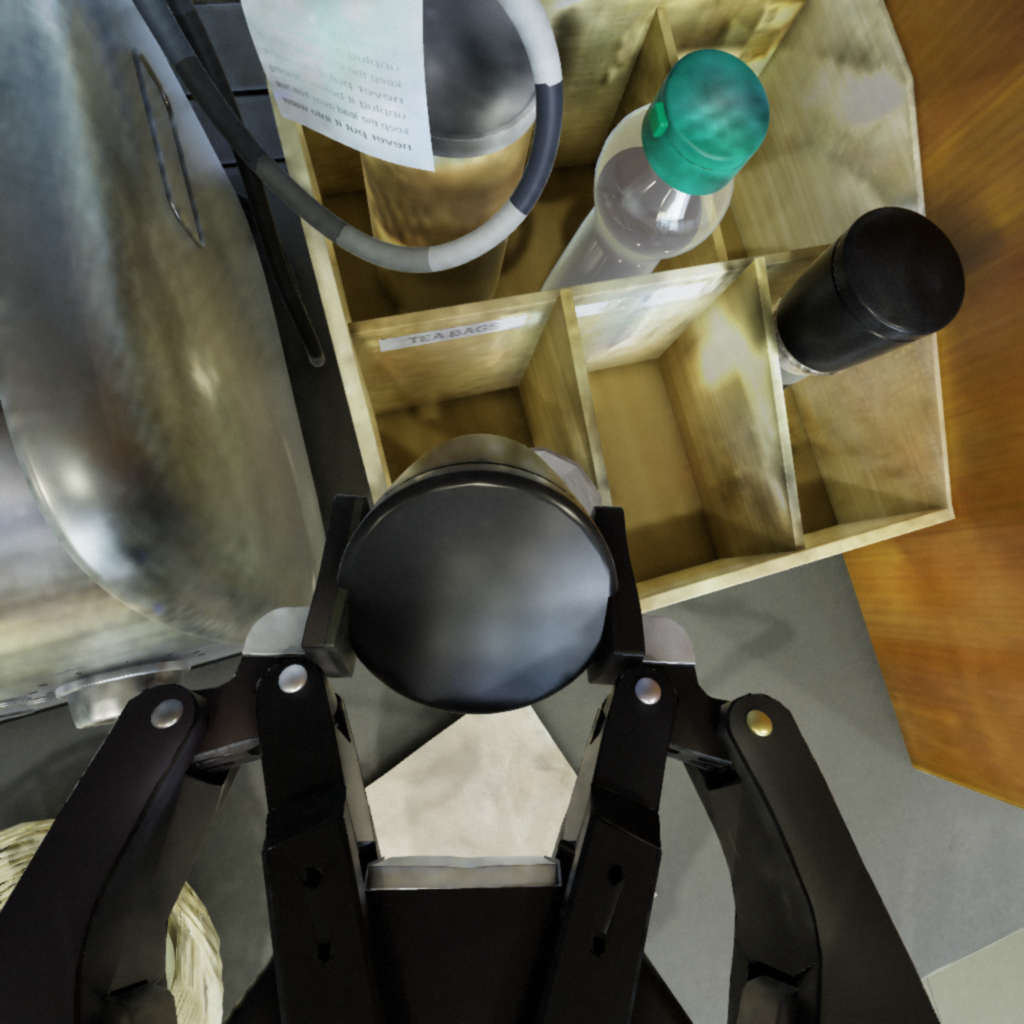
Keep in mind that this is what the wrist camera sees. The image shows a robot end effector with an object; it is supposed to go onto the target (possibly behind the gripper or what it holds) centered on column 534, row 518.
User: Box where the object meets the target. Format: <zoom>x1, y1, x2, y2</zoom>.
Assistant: <zoom>320, 310, 740, 730</zoom>
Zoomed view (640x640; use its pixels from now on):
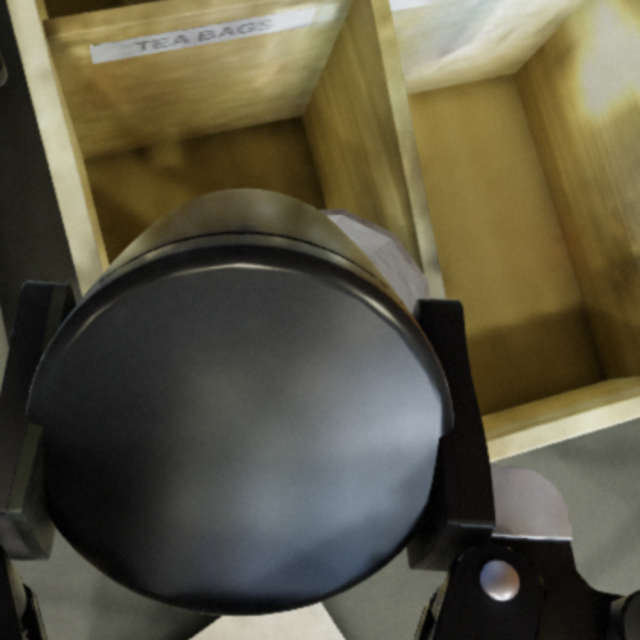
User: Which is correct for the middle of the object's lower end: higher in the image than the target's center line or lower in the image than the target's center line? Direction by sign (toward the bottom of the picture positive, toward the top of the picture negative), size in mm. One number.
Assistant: 1
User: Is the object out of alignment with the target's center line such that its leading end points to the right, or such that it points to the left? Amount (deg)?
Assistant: Right, 4.7°
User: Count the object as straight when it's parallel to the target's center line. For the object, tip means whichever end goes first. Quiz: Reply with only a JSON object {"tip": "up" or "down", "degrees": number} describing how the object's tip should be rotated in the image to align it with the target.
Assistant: {"tip": "down", "degrees": 30.2}
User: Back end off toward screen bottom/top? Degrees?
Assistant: Toward screen bottom, 30.2°
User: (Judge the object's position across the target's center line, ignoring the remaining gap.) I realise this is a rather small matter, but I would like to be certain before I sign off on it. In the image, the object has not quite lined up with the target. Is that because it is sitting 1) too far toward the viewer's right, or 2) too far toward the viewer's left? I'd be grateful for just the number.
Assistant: 2
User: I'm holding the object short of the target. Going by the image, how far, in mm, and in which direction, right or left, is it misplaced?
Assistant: 19 mm, left
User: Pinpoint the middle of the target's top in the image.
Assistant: [326, 317]
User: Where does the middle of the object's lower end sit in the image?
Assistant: [245, 312]
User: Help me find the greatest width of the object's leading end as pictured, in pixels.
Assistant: 254 px
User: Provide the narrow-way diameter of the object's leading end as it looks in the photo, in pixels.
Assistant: 235 px
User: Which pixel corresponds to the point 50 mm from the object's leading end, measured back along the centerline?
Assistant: [245, 446]
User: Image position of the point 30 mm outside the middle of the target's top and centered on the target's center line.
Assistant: [359, 294]
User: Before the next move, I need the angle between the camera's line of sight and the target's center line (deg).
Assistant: 14.0°
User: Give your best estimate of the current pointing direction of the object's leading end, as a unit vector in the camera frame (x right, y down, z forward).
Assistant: [-0.06, -0.37, 0.93]
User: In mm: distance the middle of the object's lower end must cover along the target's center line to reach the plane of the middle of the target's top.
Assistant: Unclear when looking along the axis: roughly 2 to 20 mm. A side view would settle it.
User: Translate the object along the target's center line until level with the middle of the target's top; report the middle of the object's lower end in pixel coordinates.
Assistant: [239, 320]
